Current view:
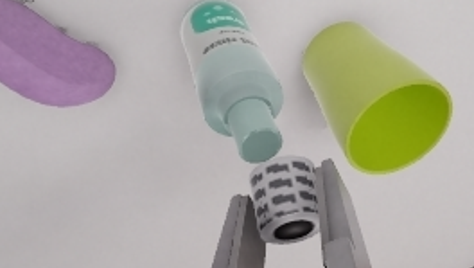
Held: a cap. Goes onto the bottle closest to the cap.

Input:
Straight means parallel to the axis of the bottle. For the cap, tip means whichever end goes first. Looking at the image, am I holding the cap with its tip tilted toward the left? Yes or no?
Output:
No

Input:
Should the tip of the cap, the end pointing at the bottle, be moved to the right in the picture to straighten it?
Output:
No

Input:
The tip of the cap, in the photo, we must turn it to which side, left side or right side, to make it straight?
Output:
left

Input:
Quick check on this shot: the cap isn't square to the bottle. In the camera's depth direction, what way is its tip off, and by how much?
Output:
Toward the camera, 9°

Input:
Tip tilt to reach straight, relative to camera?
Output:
9° away from the camera.

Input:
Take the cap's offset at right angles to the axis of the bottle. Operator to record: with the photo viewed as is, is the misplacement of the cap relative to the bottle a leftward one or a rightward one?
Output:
Rightward

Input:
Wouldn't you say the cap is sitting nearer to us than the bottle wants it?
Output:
No

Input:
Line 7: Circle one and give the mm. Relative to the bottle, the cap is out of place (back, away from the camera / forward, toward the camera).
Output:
Back, away from the camera, 2 mm
